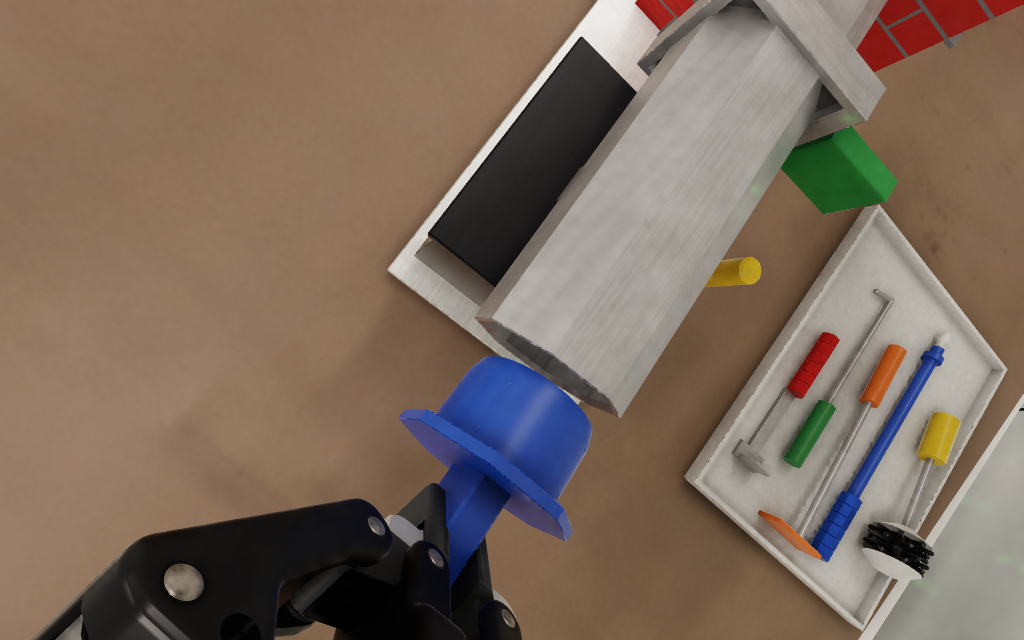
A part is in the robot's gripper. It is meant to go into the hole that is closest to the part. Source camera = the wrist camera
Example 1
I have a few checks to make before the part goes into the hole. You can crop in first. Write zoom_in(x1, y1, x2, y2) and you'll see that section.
zoom_in(430, 230, 780, 580)
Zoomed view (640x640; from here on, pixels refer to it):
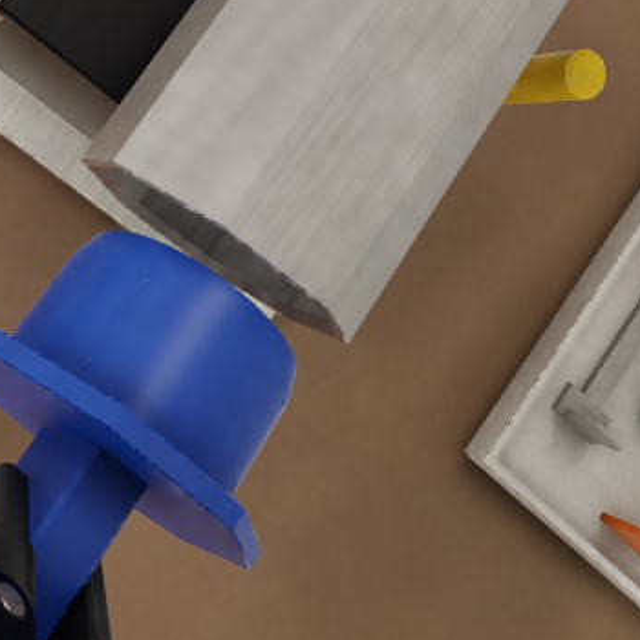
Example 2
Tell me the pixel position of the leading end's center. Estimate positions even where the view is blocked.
[192, 306]
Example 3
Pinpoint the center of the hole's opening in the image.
[210, 249]
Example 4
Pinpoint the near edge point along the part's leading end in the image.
[217, 272]
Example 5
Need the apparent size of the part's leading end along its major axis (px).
245
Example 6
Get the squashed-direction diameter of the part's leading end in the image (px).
76
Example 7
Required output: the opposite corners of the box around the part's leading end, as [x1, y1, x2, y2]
[94, 227, 298, 381]
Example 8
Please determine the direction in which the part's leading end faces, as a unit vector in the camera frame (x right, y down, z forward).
[0.56, -0.73, 0.40]
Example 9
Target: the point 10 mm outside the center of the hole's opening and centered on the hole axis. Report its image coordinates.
[181, 292]
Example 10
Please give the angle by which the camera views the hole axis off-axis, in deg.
82.5
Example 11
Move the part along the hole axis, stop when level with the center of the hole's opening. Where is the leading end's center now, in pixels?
[224, 259]
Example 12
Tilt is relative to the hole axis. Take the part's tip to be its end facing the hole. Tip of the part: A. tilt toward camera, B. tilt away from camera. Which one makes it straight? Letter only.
A
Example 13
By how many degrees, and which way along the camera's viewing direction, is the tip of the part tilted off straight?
14.1° away from the camera
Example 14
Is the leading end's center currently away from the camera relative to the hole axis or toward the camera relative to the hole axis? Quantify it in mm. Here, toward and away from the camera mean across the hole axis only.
Hard to tell from this view: probably between 3.0 mm toward and 9.0 mm away. I'd look again from closer, or from another side.
